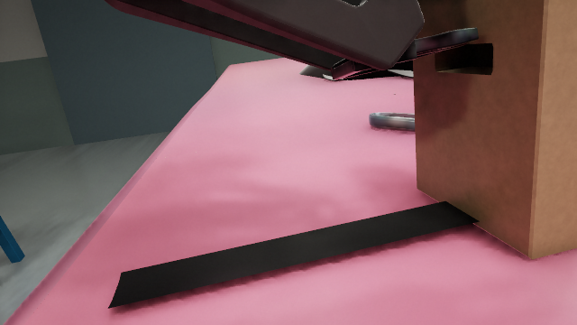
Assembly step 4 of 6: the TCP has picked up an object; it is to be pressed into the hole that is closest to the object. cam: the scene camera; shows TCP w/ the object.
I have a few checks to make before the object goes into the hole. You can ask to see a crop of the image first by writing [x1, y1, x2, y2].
[277, 0, 577, 300]
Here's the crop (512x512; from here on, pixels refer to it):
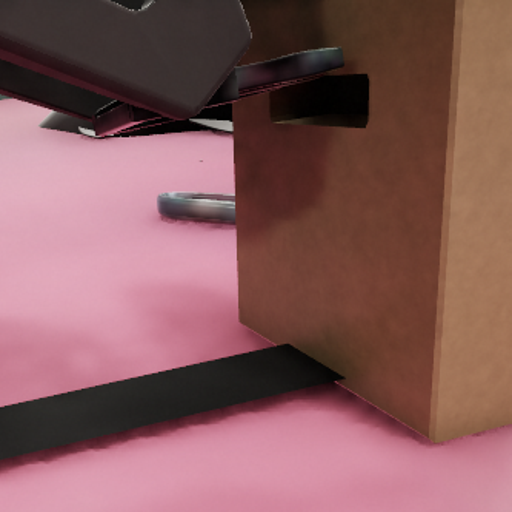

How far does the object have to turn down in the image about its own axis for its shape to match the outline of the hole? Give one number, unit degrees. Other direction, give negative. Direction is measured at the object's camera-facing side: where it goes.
9

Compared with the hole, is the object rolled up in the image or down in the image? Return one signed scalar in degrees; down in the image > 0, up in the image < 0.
-9

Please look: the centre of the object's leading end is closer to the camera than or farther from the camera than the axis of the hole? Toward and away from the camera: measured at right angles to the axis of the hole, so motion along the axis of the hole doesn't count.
closer

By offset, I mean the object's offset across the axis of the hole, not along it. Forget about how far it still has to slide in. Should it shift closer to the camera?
No

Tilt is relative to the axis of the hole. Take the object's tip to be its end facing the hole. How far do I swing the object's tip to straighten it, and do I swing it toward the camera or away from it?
2°, away from the camera

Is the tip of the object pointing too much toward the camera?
Yes

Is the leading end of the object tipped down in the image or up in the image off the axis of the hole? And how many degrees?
up, 3°

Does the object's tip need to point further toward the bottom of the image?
Yes
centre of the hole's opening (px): (313, 101)
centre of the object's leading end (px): (320, 66)
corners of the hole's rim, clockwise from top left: (269, 78), (369, 73), (368, 128), (269, 122)
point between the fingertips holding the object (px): (185, 92)
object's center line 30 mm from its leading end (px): (144, 104)
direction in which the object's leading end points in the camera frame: [0.97, -0.23, 0.12]
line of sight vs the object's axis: 56°

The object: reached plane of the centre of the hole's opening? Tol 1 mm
yes
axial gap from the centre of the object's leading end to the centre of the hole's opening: 0.2 mm
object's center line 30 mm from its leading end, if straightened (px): (145, 91)
